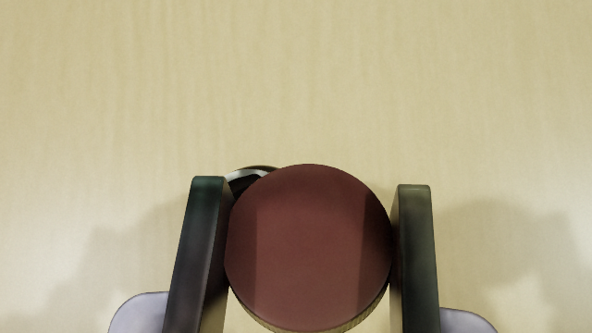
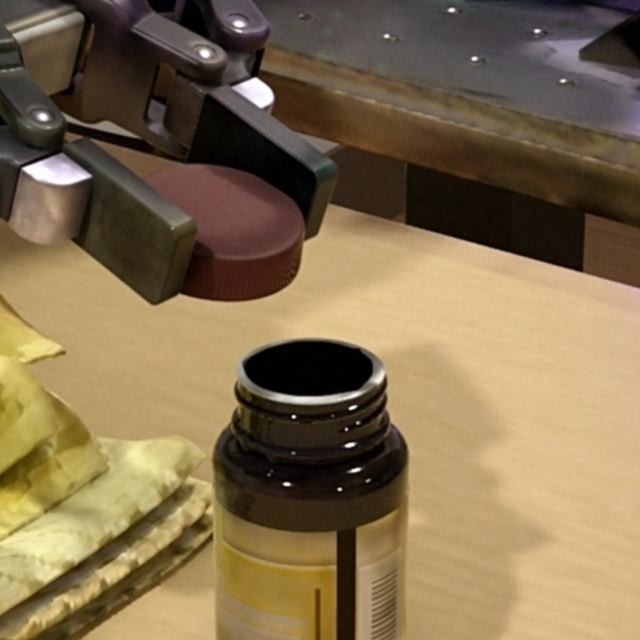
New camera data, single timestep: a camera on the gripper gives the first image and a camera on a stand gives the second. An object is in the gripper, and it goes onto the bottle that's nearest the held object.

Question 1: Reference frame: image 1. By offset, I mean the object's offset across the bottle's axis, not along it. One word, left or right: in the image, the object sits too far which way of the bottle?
right
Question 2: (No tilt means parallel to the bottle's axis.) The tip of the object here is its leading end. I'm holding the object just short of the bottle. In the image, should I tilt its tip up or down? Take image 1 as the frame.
Up
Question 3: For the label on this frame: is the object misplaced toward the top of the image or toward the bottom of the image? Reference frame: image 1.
Bottom
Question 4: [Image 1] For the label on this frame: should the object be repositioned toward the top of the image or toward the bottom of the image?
Top
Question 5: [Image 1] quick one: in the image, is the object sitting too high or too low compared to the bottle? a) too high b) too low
b
